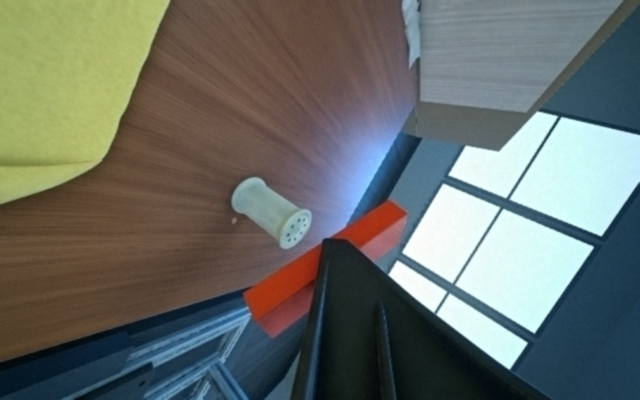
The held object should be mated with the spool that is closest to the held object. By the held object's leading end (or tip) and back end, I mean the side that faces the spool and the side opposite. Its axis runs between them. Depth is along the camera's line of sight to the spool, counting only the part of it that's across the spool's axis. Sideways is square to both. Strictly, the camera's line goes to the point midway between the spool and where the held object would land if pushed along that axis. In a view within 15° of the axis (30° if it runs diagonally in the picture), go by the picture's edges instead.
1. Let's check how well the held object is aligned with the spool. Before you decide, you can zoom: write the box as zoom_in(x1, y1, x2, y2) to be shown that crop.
zoom_in(200, 150, 440, 390)
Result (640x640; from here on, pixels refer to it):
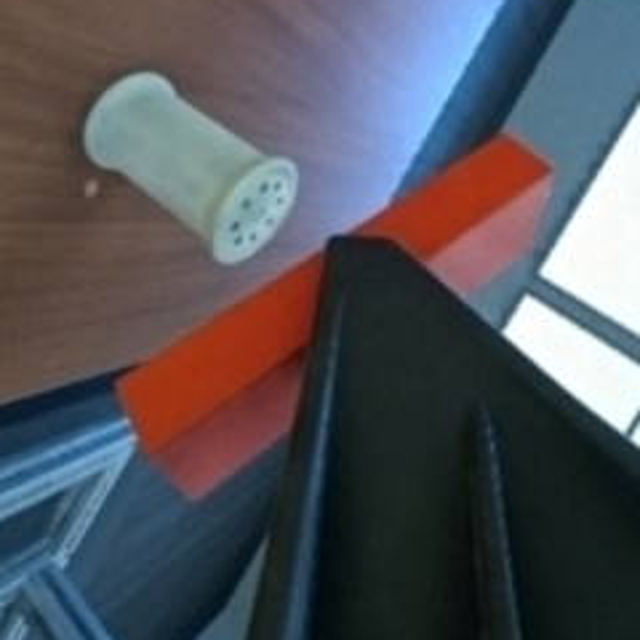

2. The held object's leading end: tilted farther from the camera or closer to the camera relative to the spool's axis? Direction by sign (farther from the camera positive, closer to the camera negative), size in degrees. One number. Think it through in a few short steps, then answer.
If it were straight, the held object would be seen about 74° from end-on
It's seen about 64° from end-on
Its back end leans 74 - 64 = 10° closer to the camera, so its leading end points farther from the camera
Answer: 10

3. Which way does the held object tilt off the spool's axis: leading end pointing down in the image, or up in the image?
Up

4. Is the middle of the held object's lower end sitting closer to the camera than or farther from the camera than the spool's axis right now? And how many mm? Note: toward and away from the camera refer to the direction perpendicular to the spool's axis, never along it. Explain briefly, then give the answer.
Leading end at [341, 277], spool at [259, 213]
Gap along the axis ≈ 29.1 mm
Pushed straight on, it lands at [239, 202]
Its miss has a component of 22.6 px closer to the camera
Scale that way ≈ 2.0 px/mm
Offset = 22.6 / 2.0 = 11.3 mm
Answer: 11.3 mm closer
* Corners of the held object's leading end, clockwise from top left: [112, 381], [505, 130], [488, 210], [163, 437]
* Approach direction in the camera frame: [-0.77, -0.46, 0.44]
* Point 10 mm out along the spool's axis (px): [290, 236]
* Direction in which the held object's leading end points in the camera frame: [-0.56, -0.55, 0.61]
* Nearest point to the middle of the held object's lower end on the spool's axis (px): [355, 283]
